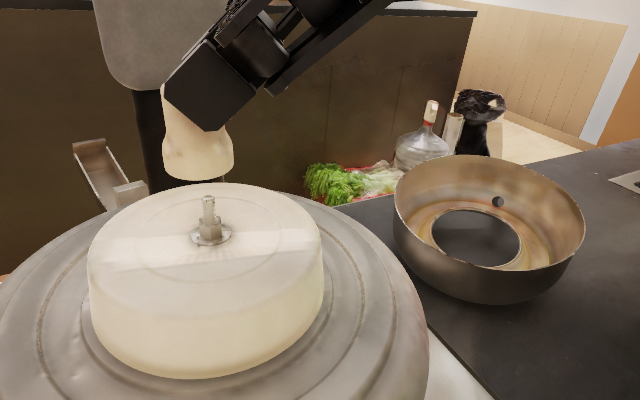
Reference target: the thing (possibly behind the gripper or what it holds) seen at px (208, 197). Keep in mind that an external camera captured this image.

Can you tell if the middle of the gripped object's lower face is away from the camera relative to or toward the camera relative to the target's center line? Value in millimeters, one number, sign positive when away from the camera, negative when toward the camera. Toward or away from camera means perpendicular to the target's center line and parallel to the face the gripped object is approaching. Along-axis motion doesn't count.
-2.8
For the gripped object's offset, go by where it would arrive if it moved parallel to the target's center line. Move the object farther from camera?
Yes
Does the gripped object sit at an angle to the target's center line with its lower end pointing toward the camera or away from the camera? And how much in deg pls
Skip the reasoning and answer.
toward, 0.5°
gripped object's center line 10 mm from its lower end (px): [197, 137]
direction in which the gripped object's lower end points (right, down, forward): [-0.06, 0.86, 0.51]
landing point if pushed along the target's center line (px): [203, 201]
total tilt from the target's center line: 1.0°
